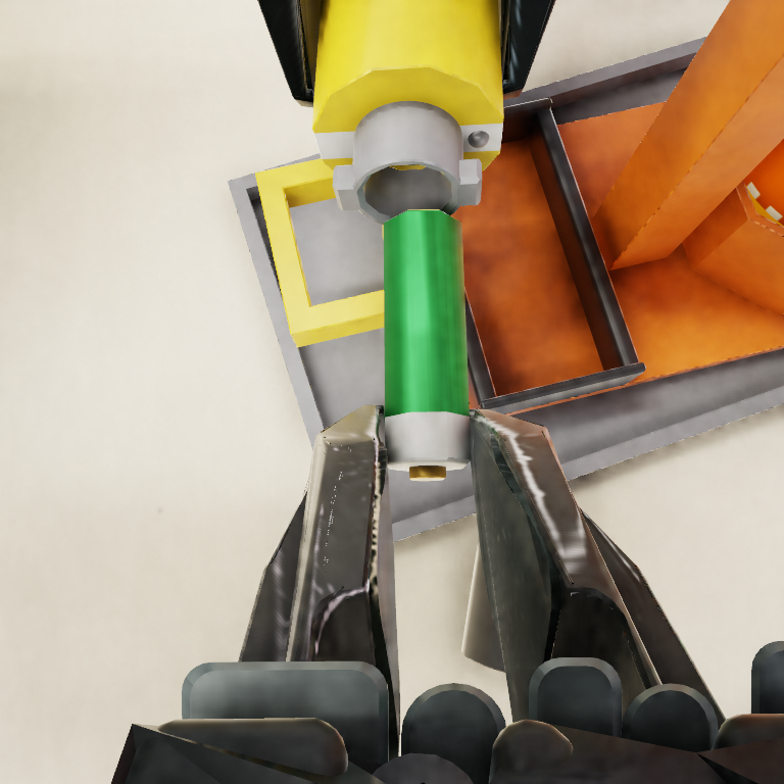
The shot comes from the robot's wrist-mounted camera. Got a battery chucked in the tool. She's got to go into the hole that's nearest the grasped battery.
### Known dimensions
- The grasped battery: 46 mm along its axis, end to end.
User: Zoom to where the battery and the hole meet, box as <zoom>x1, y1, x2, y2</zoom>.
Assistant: <zoom>180, 70, 630, 520</zoom>
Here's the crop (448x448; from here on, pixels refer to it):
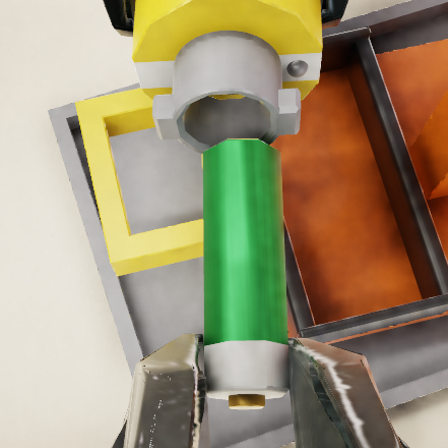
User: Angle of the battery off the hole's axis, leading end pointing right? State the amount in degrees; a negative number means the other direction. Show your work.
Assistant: Leading end at x=241, y=156
30 mm back along its center line: x=244, y=314
If it were straight, that would be at x=240, y=310
The difference has a component of 4.3 px right
At about 5.86 px/mm, that's 4.3 / 5.86 = 0.7 mm
Its tail end leans asin(0.7 / 30) = 1° that way, so its leading end points left
Answer: -1
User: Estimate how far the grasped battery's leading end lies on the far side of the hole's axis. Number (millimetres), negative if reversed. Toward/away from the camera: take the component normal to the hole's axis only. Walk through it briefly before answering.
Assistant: Leading end at x=241, y=156, hole at x=226, y=126
Gap along the axis ≈ 3.0 mm
Pushed straight in, it lands at x=241, y=142
Its miss has a component of 15.3 px to the far side
Scale that way ≈ 3.29 px/mm
Offset = 15.3 / 3.29 = 4.7 mm
Answer: 4.7
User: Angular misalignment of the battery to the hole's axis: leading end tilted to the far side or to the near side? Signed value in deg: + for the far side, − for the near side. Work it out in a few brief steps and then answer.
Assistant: If it were straight, the battery would be seen about 57° from end-on
It's seen about 62° from end-on
Its tail end leans 62 - 57 = 5° to the far side, so its leading end points to the near side
Answer: -5
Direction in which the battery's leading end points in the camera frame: [-0.01, -0.97, 0.23]
